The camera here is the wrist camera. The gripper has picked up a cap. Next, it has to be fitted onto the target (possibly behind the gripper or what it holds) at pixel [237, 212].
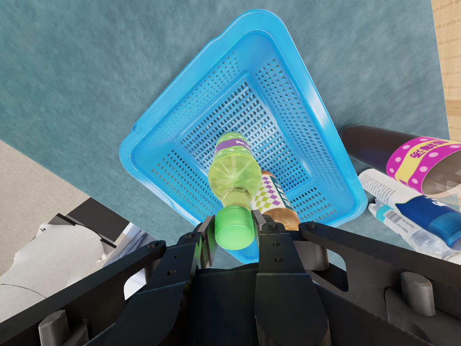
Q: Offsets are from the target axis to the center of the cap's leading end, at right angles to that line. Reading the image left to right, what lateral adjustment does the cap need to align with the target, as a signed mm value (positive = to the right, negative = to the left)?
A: +4 mm
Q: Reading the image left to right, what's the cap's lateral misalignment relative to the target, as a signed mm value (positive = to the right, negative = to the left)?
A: -4 mm
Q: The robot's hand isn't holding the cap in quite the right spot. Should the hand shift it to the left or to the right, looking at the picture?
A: It should shift it to the right.
